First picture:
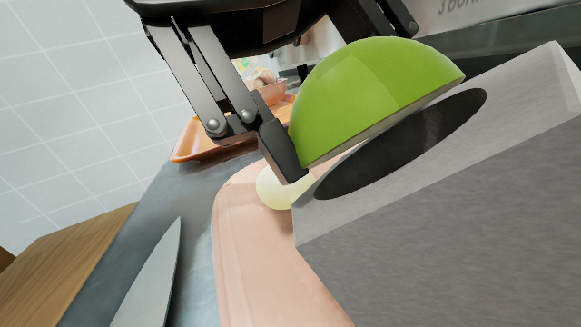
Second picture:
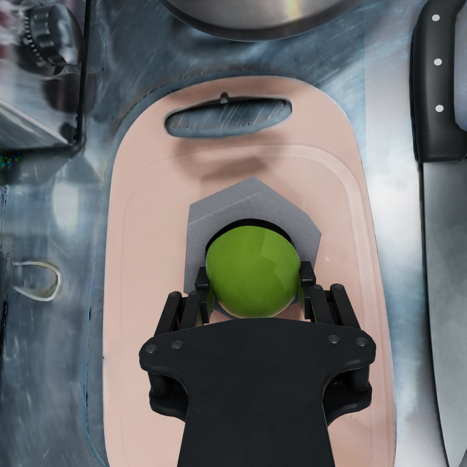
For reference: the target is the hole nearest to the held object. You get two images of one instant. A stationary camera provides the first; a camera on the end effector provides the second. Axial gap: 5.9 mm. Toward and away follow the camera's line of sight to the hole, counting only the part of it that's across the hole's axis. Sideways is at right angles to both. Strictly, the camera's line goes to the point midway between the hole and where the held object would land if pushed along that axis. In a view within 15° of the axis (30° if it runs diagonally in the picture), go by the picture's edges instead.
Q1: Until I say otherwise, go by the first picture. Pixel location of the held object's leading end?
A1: (366, 136)
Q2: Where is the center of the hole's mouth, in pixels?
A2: (378, 149)
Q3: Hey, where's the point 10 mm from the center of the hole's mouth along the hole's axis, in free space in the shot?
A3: (360, 126)
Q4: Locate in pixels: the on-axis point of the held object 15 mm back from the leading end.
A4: (344, 100)
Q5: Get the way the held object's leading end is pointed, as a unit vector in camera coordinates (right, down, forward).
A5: [0.48, 0.87, -0.12]
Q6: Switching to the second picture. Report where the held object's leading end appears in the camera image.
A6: (253, 269)
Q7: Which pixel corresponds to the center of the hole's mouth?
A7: (251, 263)
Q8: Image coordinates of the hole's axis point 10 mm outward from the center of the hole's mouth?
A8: (253, 272)
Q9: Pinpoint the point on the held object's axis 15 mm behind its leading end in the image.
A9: (251, 285)
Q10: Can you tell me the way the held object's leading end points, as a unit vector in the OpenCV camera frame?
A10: [0.11, -0.47, 0.88]
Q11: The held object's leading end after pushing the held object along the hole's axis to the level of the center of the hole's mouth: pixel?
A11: (252, 264)
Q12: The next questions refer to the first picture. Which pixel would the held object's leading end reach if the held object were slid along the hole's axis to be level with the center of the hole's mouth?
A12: (377, 150)
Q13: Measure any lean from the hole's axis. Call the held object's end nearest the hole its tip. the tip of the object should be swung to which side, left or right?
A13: right
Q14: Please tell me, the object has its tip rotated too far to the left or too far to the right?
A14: Too far to the left.
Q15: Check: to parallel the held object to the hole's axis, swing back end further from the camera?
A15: no
